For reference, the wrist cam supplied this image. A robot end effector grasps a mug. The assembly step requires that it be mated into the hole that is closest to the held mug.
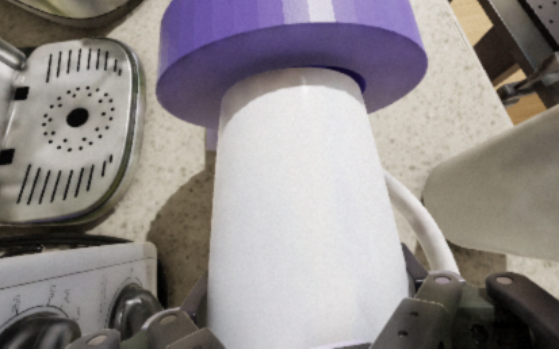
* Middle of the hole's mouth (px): [298, 96]
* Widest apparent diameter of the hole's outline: 139 px
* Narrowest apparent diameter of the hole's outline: 51 px
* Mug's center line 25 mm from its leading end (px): [296, 140]
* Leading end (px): [291, 94]
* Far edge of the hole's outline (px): [300, 117]
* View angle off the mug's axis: 68.3°
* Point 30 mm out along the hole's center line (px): [304, 147]
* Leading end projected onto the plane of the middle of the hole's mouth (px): [291, 86]

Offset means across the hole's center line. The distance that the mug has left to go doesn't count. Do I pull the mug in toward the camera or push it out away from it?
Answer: Push it out away from the camera, 16.0 mm.
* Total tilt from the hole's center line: 1.0°
